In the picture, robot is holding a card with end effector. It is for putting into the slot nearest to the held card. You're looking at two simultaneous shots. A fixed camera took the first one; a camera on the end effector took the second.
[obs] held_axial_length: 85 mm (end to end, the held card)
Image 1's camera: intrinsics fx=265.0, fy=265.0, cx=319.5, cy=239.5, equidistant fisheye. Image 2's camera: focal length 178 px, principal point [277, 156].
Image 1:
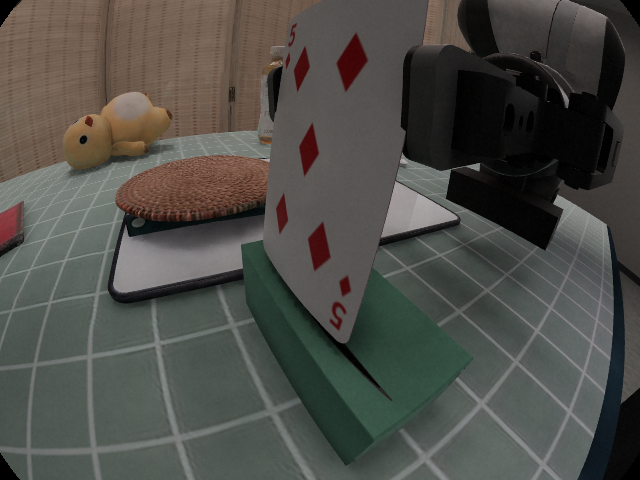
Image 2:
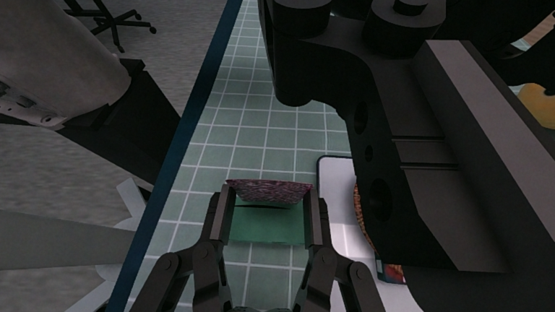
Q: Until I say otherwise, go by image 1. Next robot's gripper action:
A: Swing the card's back end 3 degrees to the left and 6 degrees nearer to the camera, pivoting on its leading end. Move the card 9.2 mm to the right and 7.9 mm nearer to the camera. Then guide it straight in.
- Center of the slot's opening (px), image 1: [319, 319]
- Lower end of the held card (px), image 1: [292, 287]
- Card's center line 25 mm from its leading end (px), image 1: [302, 214]
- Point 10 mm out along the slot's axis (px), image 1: [322, 296]
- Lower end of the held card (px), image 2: [269, 202]
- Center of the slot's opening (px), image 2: [258, 206]
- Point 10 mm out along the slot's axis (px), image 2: [258, 204]
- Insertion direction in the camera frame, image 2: [0.01, 0.48, 0.88]
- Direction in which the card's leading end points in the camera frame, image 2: [-0.04, 0.39, 0.92]
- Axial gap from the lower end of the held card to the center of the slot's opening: 4.8 mm
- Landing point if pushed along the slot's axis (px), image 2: [270, 203]
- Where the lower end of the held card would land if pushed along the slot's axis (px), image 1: [291, 298]
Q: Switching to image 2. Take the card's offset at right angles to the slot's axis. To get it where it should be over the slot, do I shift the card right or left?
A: left
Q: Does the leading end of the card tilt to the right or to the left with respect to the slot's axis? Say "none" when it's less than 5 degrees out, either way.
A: none
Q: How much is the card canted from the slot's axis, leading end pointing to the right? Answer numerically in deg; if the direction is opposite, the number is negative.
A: -3
